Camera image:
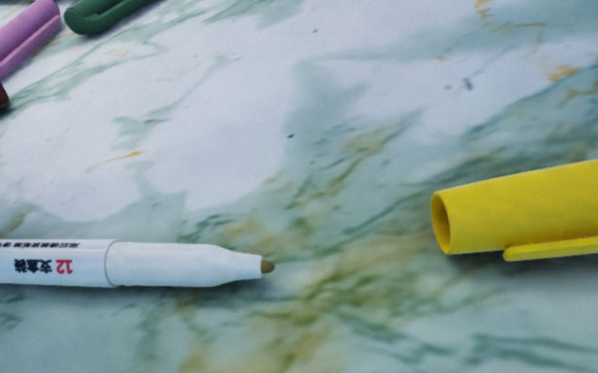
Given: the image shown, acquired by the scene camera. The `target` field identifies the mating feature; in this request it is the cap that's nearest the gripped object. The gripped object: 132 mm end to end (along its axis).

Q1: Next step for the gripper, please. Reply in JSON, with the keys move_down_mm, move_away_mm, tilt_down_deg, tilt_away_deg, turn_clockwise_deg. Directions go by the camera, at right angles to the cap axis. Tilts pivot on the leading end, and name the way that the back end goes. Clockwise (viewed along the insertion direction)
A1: {"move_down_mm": -3.2, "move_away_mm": 0.2, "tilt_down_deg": 10, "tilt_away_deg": -8, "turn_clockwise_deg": 0}
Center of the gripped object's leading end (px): [275, 267]
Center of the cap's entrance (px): [440, 223]
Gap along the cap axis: 2.74 cm
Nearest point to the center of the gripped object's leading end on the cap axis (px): [272, 249]
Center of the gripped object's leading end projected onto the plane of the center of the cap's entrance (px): [444, 242]
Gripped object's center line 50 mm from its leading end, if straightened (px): [32, 302]
